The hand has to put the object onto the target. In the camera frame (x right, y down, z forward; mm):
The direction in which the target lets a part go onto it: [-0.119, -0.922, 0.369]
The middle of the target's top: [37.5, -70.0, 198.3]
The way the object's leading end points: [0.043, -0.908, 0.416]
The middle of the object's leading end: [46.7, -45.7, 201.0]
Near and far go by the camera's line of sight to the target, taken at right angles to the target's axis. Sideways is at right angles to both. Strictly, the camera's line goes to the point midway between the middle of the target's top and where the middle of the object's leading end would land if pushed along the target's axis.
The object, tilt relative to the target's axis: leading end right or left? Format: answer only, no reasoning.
right

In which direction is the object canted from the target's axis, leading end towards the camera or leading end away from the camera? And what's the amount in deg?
away, 5.8°

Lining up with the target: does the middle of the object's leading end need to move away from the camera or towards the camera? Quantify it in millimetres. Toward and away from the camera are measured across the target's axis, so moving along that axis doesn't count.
towards, 13.0 mm

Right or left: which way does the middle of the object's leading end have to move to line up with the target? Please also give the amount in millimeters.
left, 2.4 mm
